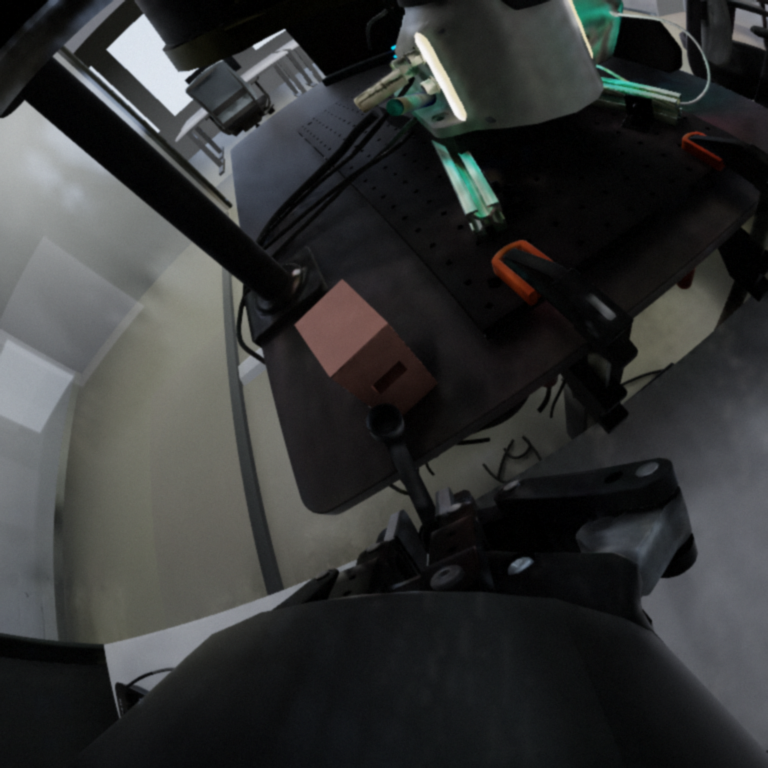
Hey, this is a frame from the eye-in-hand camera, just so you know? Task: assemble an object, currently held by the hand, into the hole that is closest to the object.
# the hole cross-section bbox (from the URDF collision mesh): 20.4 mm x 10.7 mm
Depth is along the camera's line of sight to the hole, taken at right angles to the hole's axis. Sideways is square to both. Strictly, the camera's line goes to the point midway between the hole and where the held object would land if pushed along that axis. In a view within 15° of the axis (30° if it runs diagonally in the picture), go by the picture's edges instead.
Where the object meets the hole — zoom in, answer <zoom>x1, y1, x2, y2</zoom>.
<zoom>280, 300, 470, 490</zoom>
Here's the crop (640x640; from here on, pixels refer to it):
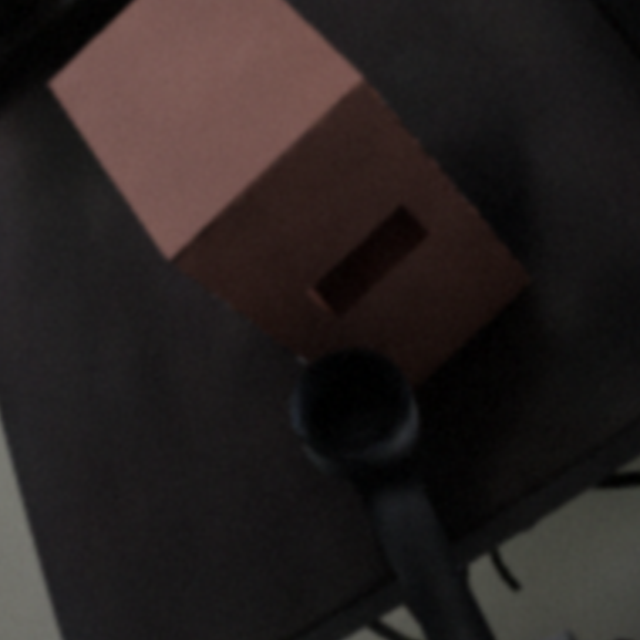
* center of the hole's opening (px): (369, 262)
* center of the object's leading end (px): (332, 366)
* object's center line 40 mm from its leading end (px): (438, 585)
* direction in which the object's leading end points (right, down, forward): [-0.38, -0.75, 0.54]
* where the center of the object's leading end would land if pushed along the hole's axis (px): (307, 333)
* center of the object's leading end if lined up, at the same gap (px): (396, 294)
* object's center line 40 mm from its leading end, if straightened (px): (475, 551)

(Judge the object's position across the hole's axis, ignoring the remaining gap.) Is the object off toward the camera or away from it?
away

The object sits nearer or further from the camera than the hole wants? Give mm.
Further, 4.2 mm.

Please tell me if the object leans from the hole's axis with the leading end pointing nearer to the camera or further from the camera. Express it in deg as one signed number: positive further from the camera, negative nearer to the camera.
-4

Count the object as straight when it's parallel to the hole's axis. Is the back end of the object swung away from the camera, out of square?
Yes

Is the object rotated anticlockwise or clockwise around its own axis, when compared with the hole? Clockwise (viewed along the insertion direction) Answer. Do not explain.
clockwise

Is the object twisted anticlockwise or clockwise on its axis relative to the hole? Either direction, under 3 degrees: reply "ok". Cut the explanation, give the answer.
clockwise
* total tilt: 11 degrees
